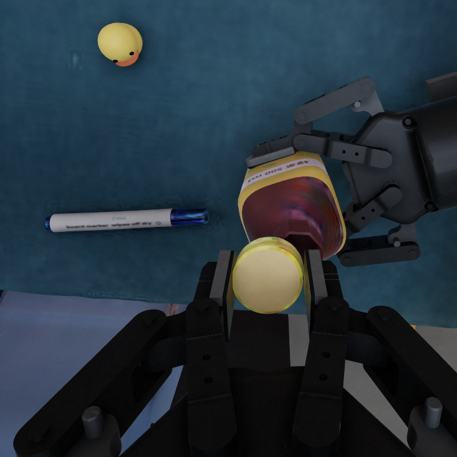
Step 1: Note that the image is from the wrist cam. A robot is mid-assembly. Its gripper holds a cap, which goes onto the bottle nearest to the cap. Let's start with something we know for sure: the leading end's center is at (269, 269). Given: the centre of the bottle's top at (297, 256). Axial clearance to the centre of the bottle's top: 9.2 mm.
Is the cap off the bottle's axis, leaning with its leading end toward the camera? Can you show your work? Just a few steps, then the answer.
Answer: Leading end at (269, 269)
20 mm back along its center line: (268, 279)
If it were straight, that would be at (268, 288)
The difference has a component of 8.8 px toward the camera
At about 2.07 px/mm, that's 8.8 / 2.07 = 4.3 mm
Its back end leans asin(4.3 / 20) = 12° that way, so its leading end points away from the camera
Final answer: no
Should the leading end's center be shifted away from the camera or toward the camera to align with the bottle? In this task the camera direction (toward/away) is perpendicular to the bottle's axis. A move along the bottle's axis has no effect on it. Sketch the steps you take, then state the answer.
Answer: Leading end at (269, 269), bottle at (297, 256)
Gap along the axis ≈ 9.2 mm
Pushed straight on, it lands at (269, 262)
Its miss has a component of 4.8 px away from the camera
Scale that way ≈ 1.84 px/mm
Offset = 4.8 / 1.84 = 2.6 mm
Final answer: toward
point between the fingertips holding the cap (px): (269, 274)
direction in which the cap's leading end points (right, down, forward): [-0.05, -0.02, 1.00]
